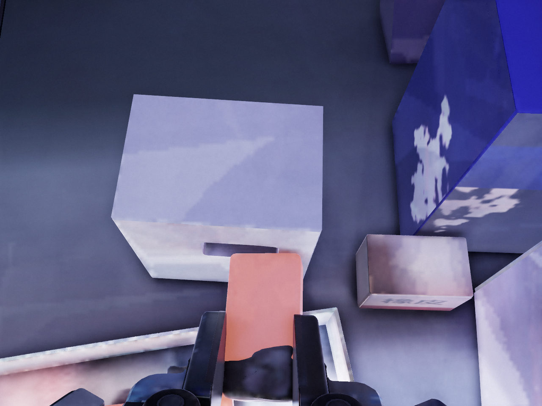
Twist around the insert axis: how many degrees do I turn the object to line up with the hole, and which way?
10°, clockwise

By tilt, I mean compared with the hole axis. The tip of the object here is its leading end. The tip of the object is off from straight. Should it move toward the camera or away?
toward

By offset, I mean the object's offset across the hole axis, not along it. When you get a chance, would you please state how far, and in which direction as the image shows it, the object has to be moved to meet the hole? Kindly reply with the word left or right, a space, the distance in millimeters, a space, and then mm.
left 8.8 mm

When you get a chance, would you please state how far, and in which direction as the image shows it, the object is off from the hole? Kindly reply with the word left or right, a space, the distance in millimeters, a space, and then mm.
right 8.8 mm

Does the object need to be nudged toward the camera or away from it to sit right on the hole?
Toward it

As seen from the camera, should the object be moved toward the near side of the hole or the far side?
near
